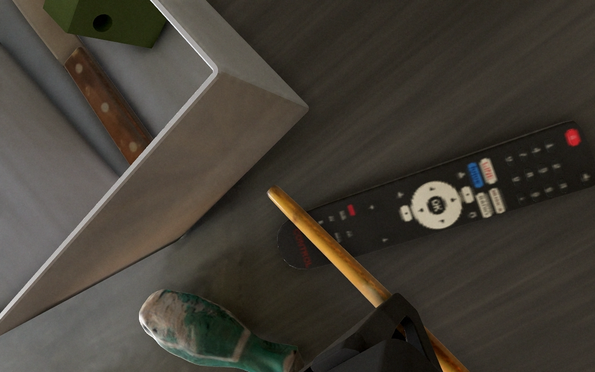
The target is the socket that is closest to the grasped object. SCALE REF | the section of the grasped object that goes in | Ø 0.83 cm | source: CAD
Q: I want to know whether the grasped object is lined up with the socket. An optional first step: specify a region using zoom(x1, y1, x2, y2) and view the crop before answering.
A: zoom(50, 0, 340, 290)
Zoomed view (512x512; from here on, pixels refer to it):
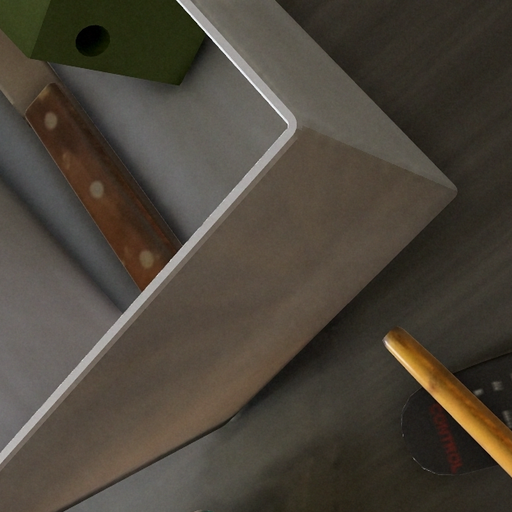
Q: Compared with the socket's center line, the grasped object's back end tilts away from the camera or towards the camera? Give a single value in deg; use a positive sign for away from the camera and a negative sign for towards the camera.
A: +1
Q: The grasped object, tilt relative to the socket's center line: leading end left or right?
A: Left
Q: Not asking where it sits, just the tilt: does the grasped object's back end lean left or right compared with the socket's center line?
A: Right
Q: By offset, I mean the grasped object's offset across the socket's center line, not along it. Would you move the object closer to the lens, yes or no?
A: Yes
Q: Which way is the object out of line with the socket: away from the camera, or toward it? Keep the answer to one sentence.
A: It is out of line away from the camera.
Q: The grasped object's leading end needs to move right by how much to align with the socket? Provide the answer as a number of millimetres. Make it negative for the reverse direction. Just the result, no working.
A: -3.9
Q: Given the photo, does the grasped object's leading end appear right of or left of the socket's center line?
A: Right
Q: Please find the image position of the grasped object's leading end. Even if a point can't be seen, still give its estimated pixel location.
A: [389, 333]
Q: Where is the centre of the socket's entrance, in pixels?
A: [93, 41]
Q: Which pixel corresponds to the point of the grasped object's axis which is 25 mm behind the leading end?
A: [449, 392]
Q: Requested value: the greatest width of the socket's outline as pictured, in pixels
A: 36
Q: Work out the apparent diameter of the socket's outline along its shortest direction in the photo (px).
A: 30
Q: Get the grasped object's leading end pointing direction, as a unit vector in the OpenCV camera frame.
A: [-0.71, -0.70, 0.07]
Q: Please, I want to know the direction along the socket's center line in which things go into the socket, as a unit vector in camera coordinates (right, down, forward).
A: [-0.69, -0.72, 0.08]
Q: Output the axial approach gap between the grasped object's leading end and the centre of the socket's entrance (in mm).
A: 132.1
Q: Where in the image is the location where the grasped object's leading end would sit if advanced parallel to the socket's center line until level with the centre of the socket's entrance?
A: [106, 37]
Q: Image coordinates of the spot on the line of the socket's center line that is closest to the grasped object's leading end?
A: [379, 341]
